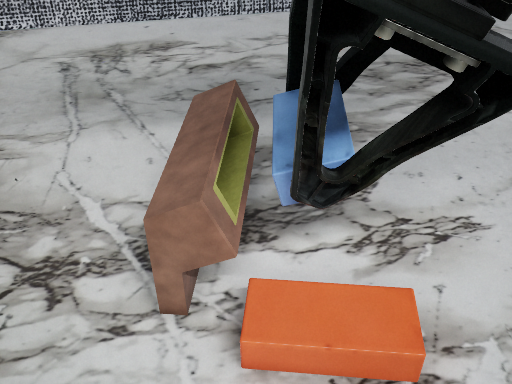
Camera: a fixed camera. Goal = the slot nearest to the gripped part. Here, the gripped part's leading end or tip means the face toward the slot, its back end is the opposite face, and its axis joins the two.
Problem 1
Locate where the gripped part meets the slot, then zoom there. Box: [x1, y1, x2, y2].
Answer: [160, 20, 380, 240]
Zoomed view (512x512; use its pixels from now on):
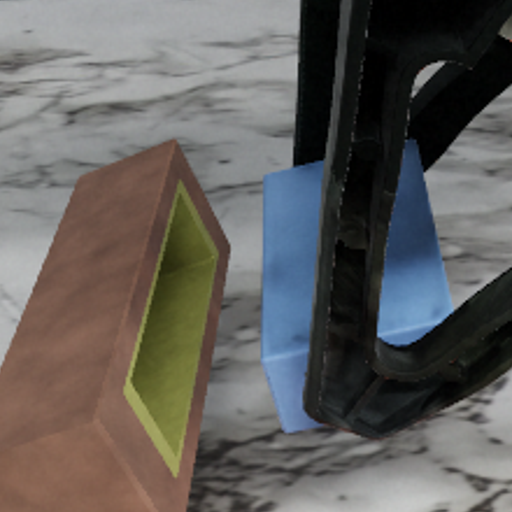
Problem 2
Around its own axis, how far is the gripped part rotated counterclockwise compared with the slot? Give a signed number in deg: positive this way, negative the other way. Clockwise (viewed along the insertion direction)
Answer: 1
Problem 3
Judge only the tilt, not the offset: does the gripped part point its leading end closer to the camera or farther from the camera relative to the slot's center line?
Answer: closer
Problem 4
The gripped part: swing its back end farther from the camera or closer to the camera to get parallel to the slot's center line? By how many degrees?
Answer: closer, 7°
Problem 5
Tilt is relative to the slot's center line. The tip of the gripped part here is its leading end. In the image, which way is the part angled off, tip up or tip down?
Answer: Tip up
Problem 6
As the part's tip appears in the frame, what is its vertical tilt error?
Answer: Tip tilted up
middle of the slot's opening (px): [178, 312]
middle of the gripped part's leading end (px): [272, 292]
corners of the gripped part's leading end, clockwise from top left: [262, 173], [281, 240], [283, 436], [259, 360]
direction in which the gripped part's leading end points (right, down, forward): [-0.96, 0.20, 0.19]
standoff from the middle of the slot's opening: 16.8 mm
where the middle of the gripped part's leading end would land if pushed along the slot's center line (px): [182, 323]
